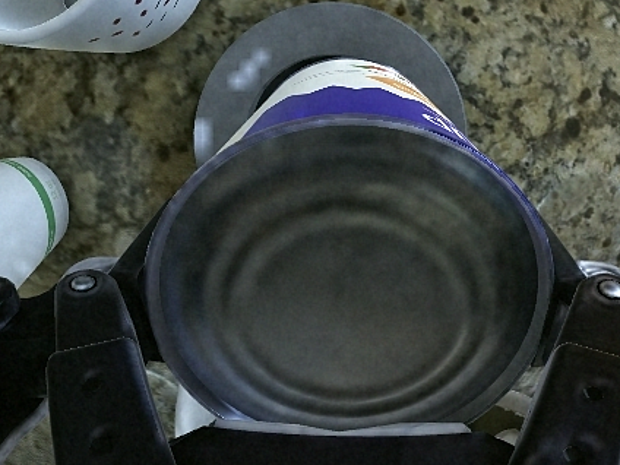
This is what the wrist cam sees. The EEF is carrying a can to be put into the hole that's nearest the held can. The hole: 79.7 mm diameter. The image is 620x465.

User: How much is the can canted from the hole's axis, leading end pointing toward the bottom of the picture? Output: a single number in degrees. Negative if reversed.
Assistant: -6
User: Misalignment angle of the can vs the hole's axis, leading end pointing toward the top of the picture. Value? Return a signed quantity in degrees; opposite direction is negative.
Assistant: 6
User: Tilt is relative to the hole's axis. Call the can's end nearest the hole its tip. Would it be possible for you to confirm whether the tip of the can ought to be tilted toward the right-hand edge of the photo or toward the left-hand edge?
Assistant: It ought to be tilted toward the left-hand edge.
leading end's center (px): [347, 152]
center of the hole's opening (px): [332, 143]
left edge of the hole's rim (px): [243, 143]
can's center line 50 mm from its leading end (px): [348, 199]
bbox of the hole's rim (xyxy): [244, 54, 419, 227]
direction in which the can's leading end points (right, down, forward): [0.04, -0.29, 0.96]
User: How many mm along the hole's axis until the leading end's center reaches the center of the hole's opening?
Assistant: Unclear from nearly end-on: roughly 10 to 32 mm. A look from the side would settle it.
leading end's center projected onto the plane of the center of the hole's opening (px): [343, 142]
